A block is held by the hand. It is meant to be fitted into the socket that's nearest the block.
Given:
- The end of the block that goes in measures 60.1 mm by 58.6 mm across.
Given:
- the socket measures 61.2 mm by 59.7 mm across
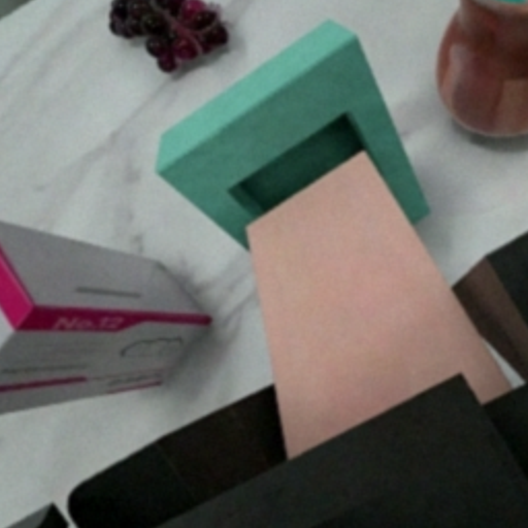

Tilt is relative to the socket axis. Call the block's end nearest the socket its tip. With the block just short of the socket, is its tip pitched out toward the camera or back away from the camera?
Out toward the camera

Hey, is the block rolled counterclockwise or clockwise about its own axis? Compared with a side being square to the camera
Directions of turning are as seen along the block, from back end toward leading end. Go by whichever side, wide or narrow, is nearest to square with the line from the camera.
Counterclockwise

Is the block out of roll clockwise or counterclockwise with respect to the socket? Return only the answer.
Counterclockwise

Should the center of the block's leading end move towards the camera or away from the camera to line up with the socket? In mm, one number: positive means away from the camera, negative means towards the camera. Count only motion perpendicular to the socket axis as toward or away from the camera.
-11.7

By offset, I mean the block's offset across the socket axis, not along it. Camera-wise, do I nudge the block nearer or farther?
nearer

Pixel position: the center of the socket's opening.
(323, 198)

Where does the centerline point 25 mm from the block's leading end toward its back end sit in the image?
(352, 263)

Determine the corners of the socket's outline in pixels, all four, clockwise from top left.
(225, 190), (350, 107), (399, 204), (302, 266)

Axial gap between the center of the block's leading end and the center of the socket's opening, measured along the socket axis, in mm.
7.3 mm

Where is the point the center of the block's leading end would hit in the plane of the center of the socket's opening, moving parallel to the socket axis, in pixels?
(331, 215)
